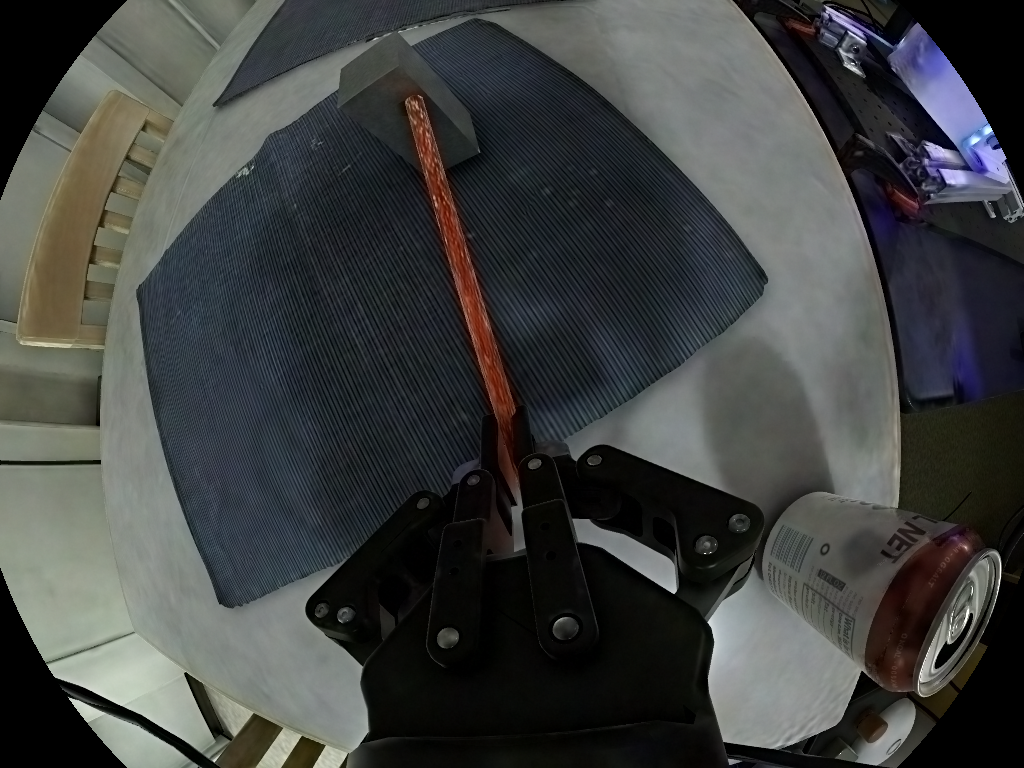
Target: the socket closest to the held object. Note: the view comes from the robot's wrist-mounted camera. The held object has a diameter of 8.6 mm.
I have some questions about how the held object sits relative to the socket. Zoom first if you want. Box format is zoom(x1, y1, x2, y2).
zoom(340, 40, 440, 140)
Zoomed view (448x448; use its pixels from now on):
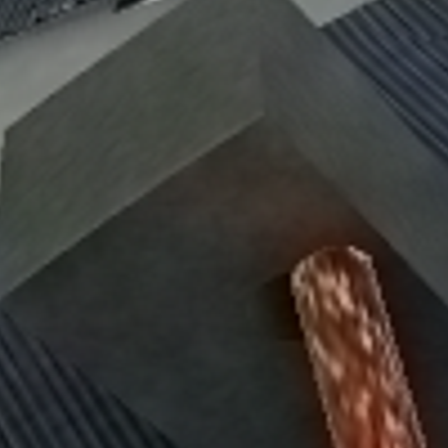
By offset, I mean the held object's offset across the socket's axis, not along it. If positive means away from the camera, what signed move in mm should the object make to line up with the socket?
+6.5 mm
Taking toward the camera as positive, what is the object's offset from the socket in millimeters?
6.5 mm
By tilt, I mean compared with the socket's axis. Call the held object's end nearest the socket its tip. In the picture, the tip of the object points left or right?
left
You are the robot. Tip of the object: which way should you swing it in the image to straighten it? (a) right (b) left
a
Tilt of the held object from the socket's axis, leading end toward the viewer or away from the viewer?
Toward
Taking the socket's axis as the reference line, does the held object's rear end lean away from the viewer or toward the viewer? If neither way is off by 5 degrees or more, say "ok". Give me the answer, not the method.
Away
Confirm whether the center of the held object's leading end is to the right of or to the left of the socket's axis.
Right
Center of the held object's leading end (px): [330, 270]
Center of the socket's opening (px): [295, 306]
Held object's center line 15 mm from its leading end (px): [358, 371]
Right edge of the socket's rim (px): [343, 298]
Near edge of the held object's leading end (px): [329, 246]
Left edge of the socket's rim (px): [248, 315]
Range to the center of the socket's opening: 20.2 cm
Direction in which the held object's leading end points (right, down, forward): [-0.29, -0.95, -0.11]
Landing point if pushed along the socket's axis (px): [328, 257]
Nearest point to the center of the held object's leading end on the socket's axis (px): [297, 320]
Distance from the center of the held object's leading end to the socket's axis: 7.7 mm
